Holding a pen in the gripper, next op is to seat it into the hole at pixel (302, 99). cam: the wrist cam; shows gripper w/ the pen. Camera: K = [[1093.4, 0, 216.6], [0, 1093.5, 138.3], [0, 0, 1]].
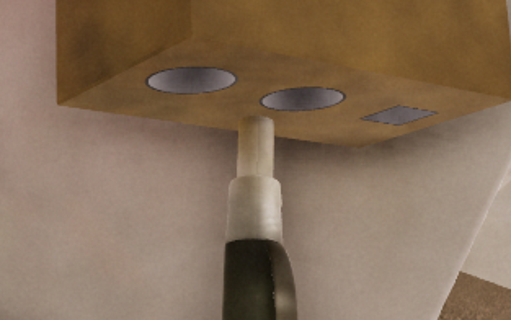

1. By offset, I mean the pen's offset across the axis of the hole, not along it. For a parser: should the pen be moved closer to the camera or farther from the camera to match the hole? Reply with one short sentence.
It should be moved closer to the camera.

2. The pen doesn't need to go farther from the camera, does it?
No, it doesn't.

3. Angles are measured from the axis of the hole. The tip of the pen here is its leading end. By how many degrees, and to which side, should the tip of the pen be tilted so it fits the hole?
2.9° to the left

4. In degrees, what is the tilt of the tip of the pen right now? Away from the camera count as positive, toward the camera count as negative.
+6.7°

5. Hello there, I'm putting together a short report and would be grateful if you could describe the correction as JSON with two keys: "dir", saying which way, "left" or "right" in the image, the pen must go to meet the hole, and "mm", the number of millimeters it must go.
{"dir": "right", "mm": 8.1}
